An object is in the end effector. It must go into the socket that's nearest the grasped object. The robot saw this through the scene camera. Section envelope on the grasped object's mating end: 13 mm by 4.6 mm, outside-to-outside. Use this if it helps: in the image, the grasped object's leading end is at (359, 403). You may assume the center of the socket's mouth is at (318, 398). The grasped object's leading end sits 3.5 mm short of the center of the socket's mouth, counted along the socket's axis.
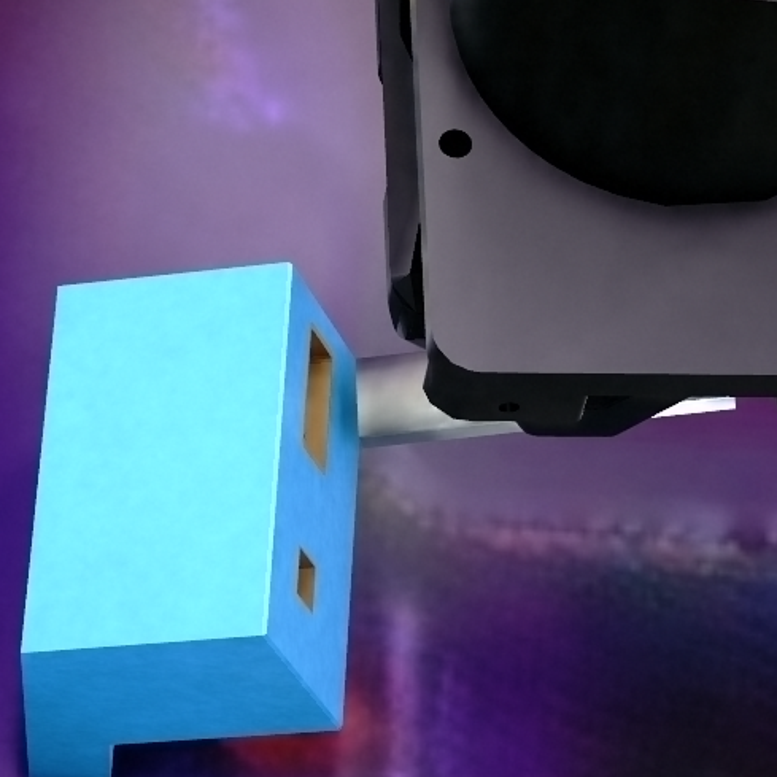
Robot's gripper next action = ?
Swing the object's back end 9° toward the camera, pivoting on its leading end. Turn it 3° clockwise, as seen from its back end. Shift the object 9 mm toward the camera. Then guide it straight in.
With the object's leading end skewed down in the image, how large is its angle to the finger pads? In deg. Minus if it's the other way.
0
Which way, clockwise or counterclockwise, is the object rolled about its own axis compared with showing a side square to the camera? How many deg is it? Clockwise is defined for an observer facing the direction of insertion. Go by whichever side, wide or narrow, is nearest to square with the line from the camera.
Clockwise, 25°
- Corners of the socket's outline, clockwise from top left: (311, 327), (332, 358), (325, 470), (303, 440)
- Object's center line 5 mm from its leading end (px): (392, 399)
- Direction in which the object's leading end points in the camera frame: [-0.98, 0.11, 0.15]
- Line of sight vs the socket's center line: 73°
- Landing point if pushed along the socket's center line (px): (337, 405)
